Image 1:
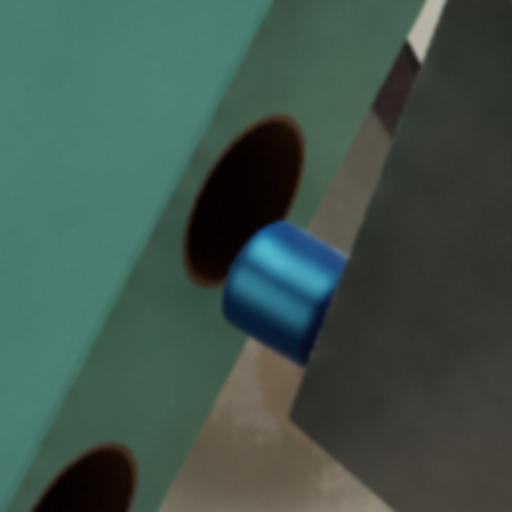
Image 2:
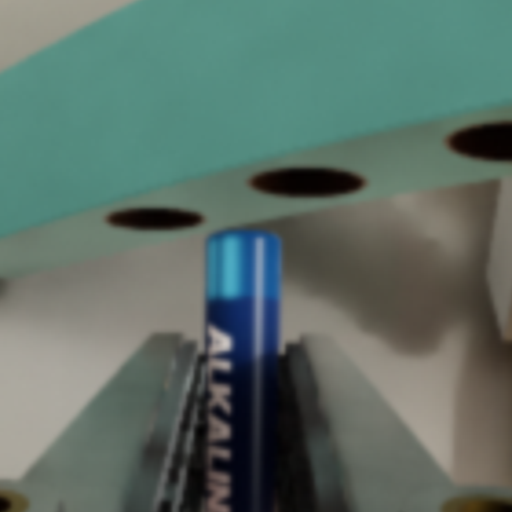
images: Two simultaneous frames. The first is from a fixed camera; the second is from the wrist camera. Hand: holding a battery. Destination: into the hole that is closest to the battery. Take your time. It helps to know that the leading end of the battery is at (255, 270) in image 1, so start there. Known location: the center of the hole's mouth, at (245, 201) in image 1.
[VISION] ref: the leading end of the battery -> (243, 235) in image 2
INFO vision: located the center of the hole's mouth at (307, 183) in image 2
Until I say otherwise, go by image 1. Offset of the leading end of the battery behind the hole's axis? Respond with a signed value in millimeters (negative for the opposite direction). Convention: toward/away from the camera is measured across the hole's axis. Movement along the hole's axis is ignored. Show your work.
Image 1: leading end at (255, 270), hole at (245, 201)
Image 2: leading end at (243, 235), hole at (307, 183)
Let g be the gap along the axis, d the offset away from image 1's camera, and s the offset downward in image 1
s ≈ 4.8 mm
In image 1 it looks 3.7 mm out along the axis: 0.88 g + 0.47 d = 3.7
In image 2 it looks -8.7 mm across the axis (right is positive): 0.61 d - 0.79 s = -8.7
Solving: g = 8.5 mm, d = -8.0 mm
Answer: -8.0
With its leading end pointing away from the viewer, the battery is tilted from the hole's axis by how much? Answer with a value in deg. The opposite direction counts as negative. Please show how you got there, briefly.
Leading end at (255, 270)
10 mm back along its center line: (345, 324)
If it were straight, that would be at (346, 322)
The difference has a component of 0.4 px away from the viewer
At about 5.05 px/mm, that's 0.4 / 5.05 = 0.1 mm
Its back end leans asin(0.1 / 10) = 1° that way, so its leading end points toward the viewer
Answer: -1
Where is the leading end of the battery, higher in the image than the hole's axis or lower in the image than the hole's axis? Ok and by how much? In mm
Lower, 4.8 mm
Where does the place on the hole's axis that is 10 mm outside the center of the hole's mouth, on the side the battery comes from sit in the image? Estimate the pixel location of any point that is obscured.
(332, 250)
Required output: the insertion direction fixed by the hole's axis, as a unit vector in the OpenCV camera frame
[-0.81, -0.46, 0.36]
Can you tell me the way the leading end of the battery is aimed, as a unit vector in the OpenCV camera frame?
[-0.80, -0.48, 0.36]
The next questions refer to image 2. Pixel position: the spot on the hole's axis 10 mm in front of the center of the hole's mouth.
(307, 251)
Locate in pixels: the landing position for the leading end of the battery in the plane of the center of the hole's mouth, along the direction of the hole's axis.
(244, 177)
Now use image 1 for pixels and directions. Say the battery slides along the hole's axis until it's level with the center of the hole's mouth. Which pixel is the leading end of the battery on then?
(180, 228)
